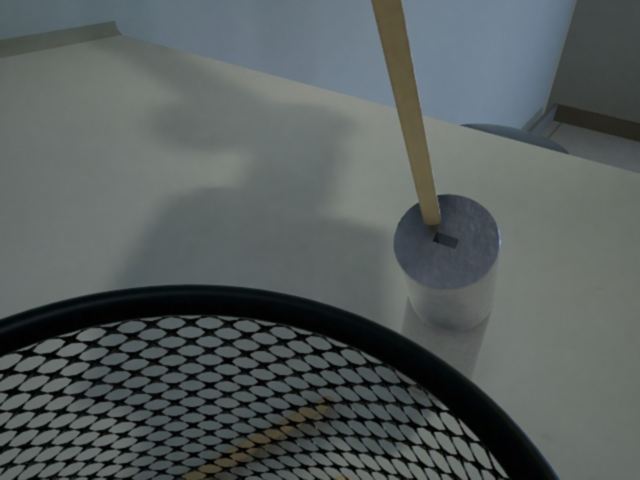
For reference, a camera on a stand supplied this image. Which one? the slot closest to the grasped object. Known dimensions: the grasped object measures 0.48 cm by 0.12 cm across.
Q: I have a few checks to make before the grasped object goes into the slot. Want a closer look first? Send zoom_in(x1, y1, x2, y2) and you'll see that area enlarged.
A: zoom_in(370, 160, 490, 280)
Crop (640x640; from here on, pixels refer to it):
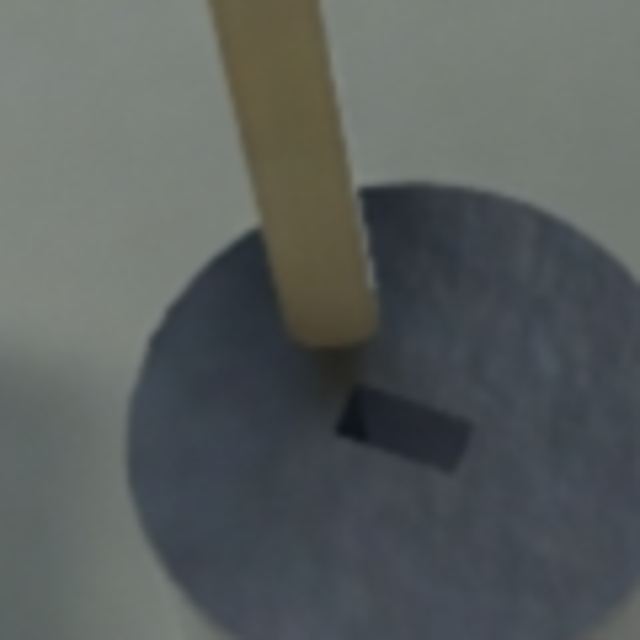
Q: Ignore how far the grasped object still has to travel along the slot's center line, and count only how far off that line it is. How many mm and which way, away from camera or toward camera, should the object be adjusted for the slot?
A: 5 mm toward the camera.
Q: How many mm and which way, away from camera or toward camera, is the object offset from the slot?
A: 5 mm away from the camera.
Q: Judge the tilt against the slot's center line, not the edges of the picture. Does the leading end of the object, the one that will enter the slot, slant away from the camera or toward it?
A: toward
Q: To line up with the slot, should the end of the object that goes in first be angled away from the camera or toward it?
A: away
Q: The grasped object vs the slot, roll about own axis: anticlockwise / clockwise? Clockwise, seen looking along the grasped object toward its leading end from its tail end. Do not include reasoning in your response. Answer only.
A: anticlockwise
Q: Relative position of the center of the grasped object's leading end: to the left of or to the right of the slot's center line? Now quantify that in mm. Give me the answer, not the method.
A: left, 3 mm
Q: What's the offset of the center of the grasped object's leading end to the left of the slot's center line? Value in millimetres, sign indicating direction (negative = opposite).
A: 3
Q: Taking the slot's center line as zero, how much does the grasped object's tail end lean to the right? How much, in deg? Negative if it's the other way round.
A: -1
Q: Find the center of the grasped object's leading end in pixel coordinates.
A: x=335, y=337
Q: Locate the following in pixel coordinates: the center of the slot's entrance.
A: x=404, y=428
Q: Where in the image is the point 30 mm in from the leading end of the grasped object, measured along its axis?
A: x=274, y=40
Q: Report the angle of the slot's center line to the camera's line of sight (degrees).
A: 23°
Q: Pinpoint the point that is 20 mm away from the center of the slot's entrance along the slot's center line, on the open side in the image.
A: x=384, y=262
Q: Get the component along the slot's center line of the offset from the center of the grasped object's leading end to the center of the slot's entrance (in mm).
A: 1 mm
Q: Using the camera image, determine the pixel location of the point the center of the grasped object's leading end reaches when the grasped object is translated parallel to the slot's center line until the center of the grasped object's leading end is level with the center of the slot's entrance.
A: x=336, y=343
